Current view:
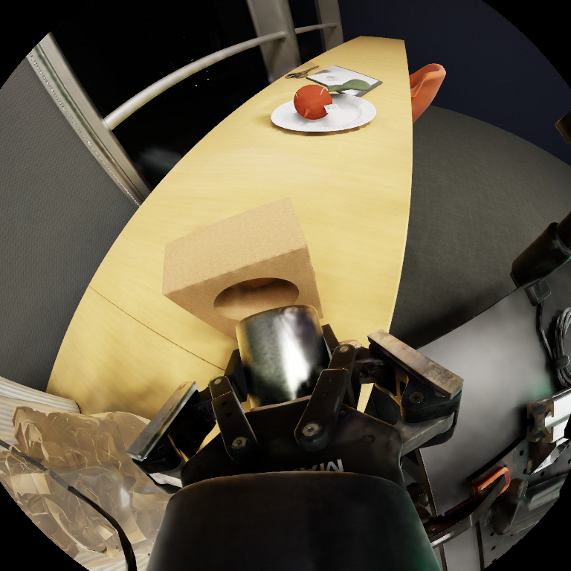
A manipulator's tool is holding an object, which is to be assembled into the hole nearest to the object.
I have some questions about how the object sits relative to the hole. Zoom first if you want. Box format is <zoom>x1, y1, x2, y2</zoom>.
<zoom>140, 240, 340, 440</zoom>
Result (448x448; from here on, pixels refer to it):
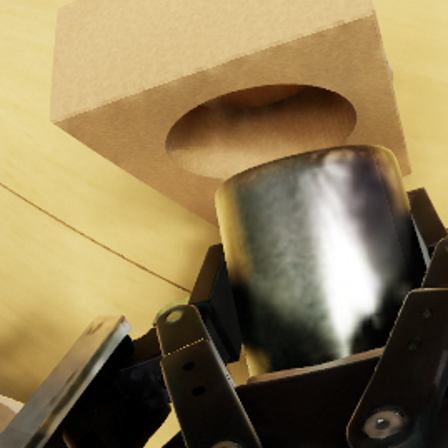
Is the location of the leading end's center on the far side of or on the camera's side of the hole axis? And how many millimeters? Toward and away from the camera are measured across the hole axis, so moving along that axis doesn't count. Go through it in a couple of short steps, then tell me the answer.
Leading end at x=304, y=171, hole at x=262, y=138
Gap along the axis ≈ 10.9 mm
Pushed straight in, it lands at x=297, y=140
Its miss has a component of 8.9 px away from the camera
Scale that way ≈ 1.4 px/mm
Offset = 8.9 / 1.4 = 6.4 mm
So: Far side, 6.4 mm
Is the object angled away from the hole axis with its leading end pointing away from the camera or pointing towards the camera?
Towards
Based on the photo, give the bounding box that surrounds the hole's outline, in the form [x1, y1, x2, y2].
[165, 83, 356, 178]
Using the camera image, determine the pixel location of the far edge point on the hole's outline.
x=272, y=174
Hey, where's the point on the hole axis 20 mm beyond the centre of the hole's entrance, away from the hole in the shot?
x=274, y=198
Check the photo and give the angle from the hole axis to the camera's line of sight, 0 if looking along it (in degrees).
64°
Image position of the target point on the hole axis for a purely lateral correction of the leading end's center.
x=268, y=170
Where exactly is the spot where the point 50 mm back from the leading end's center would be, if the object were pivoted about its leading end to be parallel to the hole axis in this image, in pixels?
x=341, y=331
